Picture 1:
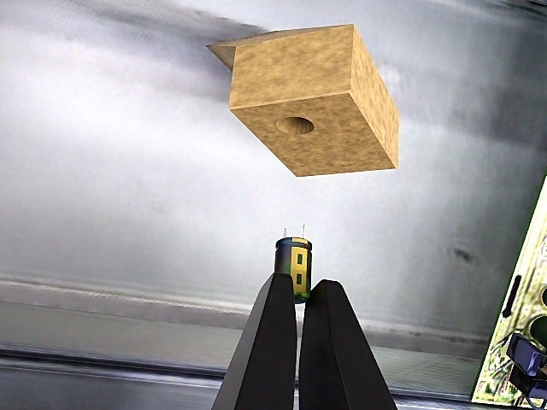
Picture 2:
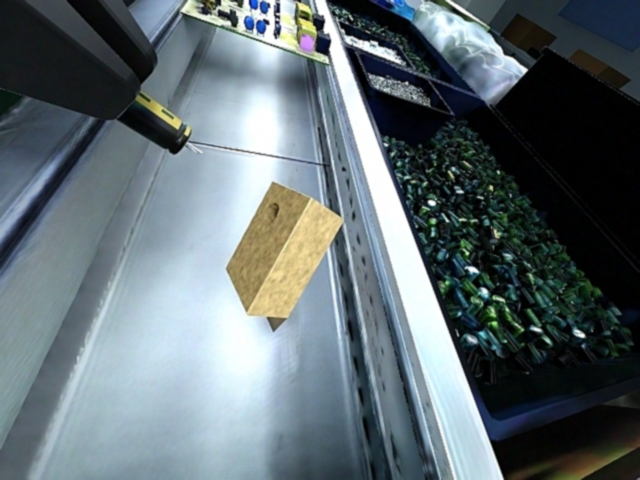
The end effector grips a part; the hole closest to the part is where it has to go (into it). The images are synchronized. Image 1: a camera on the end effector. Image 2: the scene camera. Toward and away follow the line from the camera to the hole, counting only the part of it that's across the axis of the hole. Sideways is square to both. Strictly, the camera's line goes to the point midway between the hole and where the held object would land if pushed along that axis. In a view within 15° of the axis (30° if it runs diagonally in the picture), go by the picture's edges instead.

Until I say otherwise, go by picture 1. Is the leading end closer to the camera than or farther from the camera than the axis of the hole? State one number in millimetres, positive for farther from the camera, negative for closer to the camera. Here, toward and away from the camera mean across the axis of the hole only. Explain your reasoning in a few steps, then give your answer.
Picture 1: leading end at (294, 226), hole at (295, 125)
Picture 2: leading end at (199, 153), hole at (270, 214)
Let g be the gap along the axis, d the offset away from picture 1's camera, and s the offset to the right in picture 1
s ≈ 1.9 mm
In picture 1 it looks 22.9 mm out along the axis: 0.89 g + 0.45 d = 22.9
In picture 2 it looks -6.4 mm across the axis (down is positive): 0.87 d + 0.49 s = -6.4
Solving: g = 30.0 mm, d = -8.4 mm
Answer: -8.4
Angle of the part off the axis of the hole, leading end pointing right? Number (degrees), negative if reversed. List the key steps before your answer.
Leading end at (294, 226)
10 mm back along its center line: (292, 267)
If it were straight, that would be at (291, 268)
The difference has a component of 1.3 px right
At about 4.47 px/mm, that's 1.3 / 4.47 = 0.3 mm
Its tail end leans asin(0.3 / 10) = 2° that way, so its leading end points left
Answer: -2
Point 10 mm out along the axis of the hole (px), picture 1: (292, 161)
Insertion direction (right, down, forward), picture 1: [0.09, -0.94, 0.33]
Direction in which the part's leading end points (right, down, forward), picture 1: [0.06, -0.90, 0.43]
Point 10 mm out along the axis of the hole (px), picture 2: (248, 203)
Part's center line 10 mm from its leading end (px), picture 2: (156, 124)
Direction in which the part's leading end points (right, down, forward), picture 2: [0.57, 0.36, 0.74]
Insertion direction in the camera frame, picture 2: [0.65, 0.32, 0.69]
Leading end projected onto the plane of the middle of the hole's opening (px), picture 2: (284, 202)
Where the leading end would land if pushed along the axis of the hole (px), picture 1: (304, 110)
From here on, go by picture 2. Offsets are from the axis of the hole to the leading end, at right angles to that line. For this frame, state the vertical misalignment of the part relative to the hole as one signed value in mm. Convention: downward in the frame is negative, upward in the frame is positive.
+6.7 mm
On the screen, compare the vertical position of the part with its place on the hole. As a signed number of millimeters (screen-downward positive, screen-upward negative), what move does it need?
+6.7 mm
